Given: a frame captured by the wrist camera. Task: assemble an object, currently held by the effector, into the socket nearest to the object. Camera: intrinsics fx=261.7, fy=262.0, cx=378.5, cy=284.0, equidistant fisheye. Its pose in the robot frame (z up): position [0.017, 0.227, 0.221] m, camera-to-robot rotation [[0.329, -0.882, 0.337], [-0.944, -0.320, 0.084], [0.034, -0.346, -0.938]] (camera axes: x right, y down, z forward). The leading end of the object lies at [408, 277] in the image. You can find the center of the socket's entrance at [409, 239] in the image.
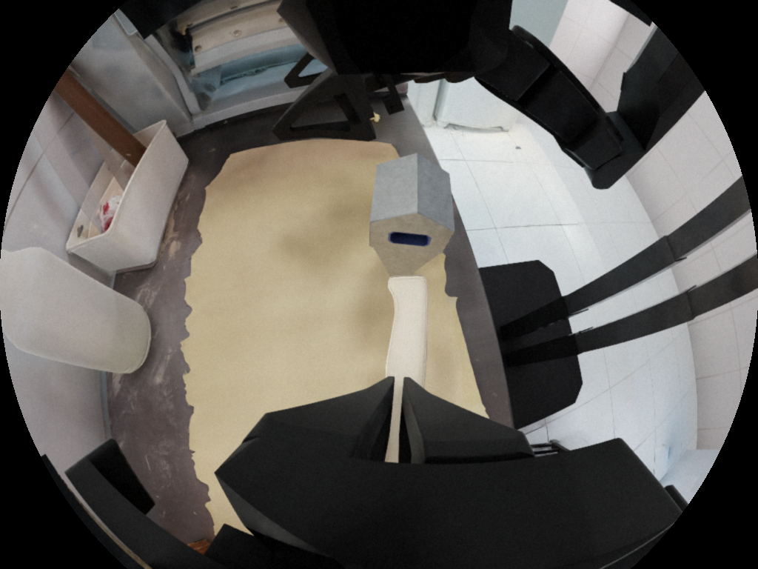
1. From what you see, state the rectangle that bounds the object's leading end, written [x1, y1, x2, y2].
[389, 273, 426, 281]
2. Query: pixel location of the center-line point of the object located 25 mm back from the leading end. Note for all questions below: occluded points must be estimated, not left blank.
[406, 320]
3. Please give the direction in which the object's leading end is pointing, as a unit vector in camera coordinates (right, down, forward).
[0.09, -0.89, 0.45]
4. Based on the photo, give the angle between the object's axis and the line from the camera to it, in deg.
61
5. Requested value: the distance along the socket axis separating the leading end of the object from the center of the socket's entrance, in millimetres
26.5
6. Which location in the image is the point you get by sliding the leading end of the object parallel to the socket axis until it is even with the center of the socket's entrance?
[409, 236]
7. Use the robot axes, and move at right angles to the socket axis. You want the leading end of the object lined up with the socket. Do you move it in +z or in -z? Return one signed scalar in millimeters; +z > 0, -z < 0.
-3.3
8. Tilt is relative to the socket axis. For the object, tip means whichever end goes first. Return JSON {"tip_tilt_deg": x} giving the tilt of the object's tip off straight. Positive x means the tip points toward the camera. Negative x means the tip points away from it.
{"tip_tilt_deg": -7}
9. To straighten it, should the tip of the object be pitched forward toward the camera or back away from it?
The tip should be pitched forward toward the camera.
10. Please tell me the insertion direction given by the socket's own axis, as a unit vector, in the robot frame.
[0.97, 0.26, 0.00]
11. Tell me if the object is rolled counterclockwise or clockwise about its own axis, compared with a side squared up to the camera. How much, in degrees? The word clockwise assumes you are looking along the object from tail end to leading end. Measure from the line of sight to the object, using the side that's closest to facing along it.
10° counterclockwise
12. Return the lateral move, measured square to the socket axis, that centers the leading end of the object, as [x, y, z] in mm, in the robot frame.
[0.1, -0.3, -3.3]
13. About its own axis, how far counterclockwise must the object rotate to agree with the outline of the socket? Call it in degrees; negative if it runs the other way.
-18
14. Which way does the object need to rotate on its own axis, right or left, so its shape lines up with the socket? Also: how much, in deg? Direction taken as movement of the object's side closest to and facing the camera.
18° right
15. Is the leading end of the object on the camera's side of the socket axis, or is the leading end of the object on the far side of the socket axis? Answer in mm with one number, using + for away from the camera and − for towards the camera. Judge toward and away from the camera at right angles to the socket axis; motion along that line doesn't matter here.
-3.3
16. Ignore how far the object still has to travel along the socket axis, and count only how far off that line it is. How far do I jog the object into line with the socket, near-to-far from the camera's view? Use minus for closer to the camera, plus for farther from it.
+3.3 mm
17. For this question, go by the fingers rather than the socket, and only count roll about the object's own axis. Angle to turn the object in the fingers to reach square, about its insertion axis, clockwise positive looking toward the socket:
+10°
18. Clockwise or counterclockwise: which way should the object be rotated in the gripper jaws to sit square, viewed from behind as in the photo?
Clockwise
